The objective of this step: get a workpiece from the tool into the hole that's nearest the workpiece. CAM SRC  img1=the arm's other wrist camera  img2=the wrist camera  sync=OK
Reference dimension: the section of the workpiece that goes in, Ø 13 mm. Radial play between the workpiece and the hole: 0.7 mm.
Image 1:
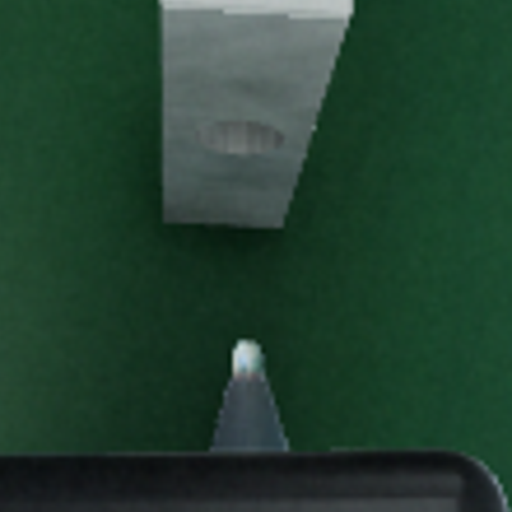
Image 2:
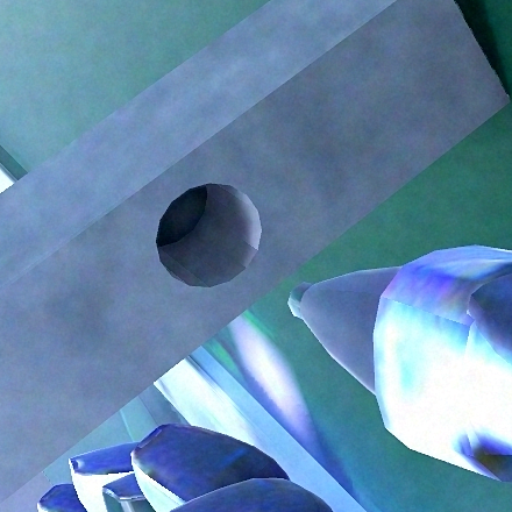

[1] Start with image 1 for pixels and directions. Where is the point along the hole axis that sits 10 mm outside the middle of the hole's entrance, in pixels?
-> (237, 197)
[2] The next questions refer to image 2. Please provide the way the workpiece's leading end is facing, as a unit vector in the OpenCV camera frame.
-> [-0.66, -0.12, 0.74]
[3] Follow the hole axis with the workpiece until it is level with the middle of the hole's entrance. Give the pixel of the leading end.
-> (197, 225)
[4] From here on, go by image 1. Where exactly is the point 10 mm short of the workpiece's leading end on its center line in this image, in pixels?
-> (248, 410)
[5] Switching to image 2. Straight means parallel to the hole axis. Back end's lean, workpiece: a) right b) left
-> a
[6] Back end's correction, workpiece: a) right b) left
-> b
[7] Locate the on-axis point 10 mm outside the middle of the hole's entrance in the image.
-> (238, 255)
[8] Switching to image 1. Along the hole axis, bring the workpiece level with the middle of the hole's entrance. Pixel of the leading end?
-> (254, 137)
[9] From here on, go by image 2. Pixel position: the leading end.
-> (298, 298)
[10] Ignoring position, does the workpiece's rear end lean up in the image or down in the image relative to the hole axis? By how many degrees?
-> 7 degrees up
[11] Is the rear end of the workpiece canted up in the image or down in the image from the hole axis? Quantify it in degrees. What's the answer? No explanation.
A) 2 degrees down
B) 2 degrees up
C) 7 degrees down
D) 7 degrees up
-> D
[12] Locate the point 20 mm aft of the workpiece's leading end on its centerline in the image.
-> (388, 326)
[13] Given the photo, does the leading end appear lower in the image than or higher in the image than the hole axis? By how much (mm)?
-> 1.7 mm higher
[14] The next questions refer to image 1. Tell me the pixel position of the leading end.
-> (247, 342)
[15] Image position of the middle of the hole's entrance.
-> (239, 138)
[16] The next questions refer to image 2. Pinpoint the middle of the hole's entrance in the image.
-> (209, 235)
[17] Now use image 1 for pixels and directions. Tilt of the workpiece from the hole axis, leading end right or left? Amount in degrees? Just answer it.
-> 3 degrees left
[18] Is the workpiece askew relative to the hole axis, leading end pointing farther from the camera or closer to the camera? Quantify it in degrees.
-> 9 degrees closer
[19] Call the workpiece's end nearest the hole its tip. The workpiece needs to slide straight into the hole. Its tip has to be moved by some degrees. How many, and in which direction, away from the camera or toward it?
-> 9 degrees, away from the camera.
